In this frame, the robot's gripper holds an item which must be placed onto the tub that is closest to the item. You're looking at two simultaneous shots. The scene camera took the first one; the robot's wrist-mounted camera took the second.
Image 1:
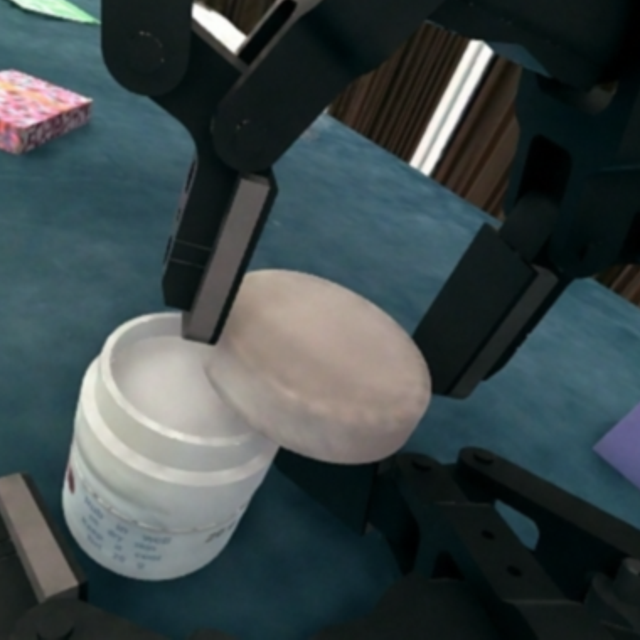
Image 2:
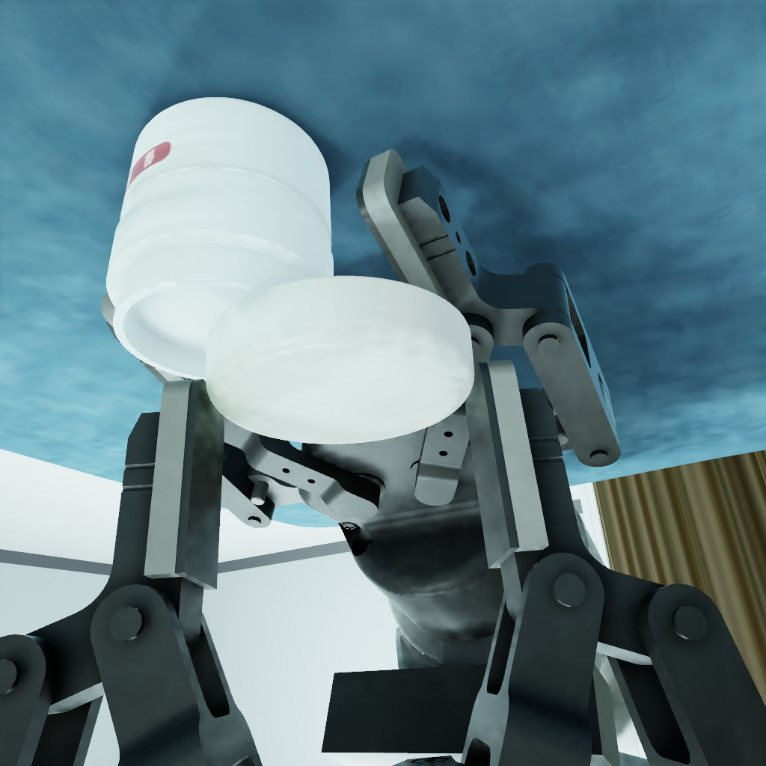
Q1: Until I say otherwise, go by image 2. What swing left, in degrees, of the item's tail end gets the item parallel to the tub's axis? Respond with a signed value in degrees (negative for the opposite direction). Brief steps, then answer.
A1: Leading end at (341, 350)
10 mm back along its center line: (342, 392)
If it were straight, that would be at (342, 392)
The difference has a component of 0.8 px right
At about 4.81 px/mm, that's 0.8 / 4.81 = 0.2 mm
Its tail end leans asin(0.2 / 10) = 1° that way, so its leading end points left
=> +1
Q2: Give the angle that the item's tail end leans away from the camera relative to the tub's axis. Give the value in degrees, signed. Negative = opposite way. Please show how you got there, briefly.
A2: If it were straight, the item would be seen about 61° from end-on
It's seen about 62° from end-on
Its tail end leans 62 - 61 = 1° away from the camera, so its leading end points toward the camera
=> +1
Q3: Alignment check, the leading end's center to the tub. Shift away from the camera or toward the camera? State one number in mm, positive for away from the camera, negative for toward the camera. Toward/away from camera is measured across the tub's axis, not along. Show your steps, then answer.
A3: Image 2: leading end at (341, 350), tub at (221, 339)
Image 1: leading end at (308, 370), tub at (198, 370)
Let g be the gap along the axis, d the offset away from image 2's camera, and s the offset to the right in image 2
s ≈ 25.6 mm
In image 2 it looks 0.0 mm out along the axis: 0.87 g + 0.5 d - 0.05 s = 0.0
In image 1 it looks 8.5 mm out along the axis: 0.77 g - 0.64 d + 0.04 s = 8.5
Solving: g = 4.8 mm, d = -5.9 mm
=> +5.9
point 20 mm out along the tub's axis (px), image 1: (223, 301)
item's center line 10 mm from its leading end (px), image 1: (324, 339)
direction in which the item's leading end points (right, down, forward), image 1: [-0.34, 0.79, 0.51]
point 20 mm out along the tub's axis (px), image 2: (214, 423)
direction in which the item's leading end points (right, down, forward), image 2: [-0.06, -0.90, 0.42]
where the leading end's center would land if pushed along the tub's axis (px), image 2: (340, 331)
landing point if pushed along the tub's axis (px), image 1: (301, 384)
